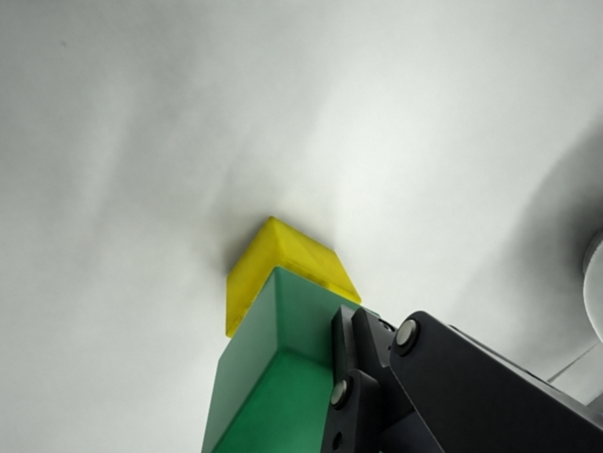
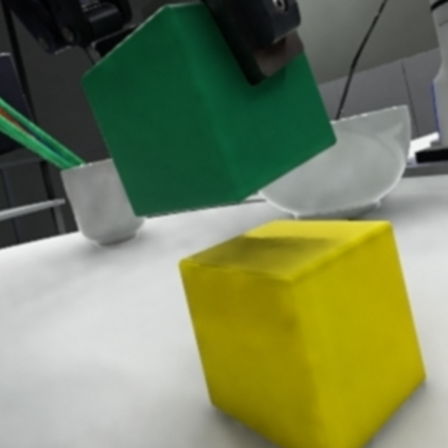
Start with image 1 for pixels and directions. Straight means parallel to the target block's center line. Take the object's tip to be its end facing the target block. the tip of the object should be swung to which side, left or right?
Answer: left
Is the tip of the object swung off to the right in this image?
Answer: Yes.
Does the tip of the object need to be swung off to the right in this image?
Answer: No.
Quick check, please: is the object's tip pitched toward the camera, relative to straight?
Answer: No
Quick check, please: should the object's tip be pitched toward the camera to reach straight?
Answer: Yes
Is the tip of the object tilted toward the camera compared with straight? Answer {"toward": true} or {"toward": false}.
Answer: {"toward": false}
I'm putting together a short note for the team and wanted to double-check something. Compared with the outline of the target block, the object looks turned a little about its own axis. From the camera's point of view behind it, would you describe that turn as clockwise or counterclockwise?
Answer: Counterclockwise
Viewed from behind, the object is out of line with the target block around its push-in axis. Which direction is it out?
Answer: Counterclockwise
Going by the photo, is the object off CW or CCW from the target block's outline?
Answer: It's off 5° CCW.
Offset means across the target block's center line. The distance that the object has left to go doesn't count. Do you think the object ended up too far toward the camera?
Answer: Yes
